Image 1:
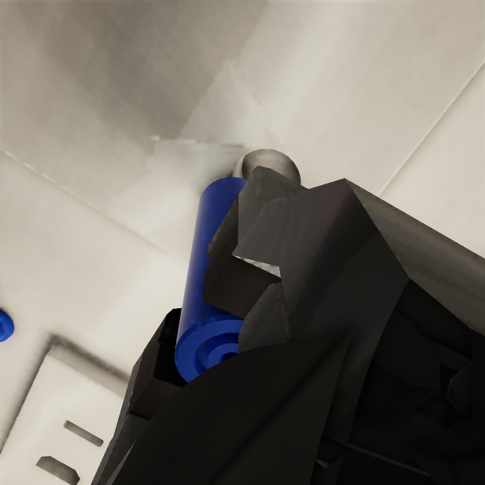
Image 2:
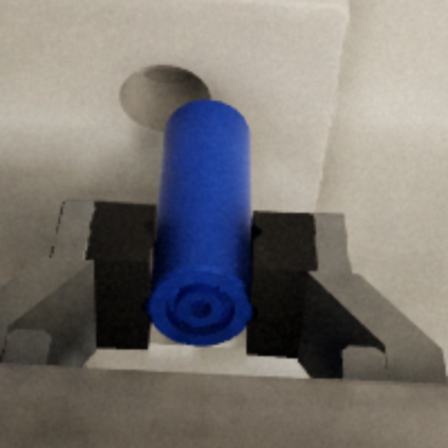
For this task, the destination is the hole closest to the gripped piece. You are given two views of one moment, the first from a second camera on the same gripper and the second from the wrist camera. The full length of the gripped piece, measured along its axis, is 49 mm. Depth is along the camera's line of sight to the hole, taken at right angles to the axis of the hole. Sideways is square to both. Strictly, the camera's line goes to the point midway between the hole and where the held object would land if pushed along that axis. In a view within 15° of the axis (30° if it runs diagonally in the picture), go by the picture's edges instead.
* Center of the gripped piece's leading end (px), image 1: [232, 207]
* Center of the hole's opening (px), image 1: [265, 183]
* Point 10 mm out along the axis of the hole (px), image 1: [260, 195]
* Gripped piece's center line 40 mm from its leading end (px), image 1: [232, 317]
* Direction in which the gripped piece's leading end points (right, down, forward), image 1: [-0.02, -0.50, 0.86]
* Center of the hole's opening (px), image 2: [165, 100]
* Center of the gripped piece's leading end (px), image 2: [207, 136]
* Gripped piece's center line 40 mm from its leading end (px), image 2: [201, 271]
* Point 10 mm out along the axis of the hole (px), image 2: [162, 138]
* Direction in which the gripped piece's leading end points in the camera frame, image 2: [-0.01, -0.62, 0.79]
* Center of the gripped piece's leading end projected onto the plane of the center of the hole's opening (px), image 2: [208, 117]
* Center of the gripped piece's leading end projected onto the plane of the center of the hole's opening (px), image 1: [235, 201]
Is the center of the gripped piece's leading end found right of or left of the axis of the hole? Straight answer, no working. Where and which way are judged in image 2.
Right
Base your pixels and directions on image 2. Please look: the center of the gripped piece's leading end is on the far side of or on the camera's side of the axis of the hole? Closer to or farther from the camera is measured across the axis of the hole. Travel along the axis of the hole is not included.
Far side
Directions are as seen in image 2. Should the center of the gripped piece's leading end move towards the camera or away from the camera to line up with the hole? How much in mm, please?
Towards, 4 mm
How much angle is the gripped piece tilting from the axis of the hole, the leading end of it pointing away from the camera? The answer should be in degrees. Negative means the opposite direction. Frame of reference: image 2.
13
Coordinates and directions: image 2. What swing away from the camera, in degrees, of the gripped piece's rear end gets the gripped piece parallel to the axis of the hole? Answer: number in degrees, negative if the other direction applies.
13
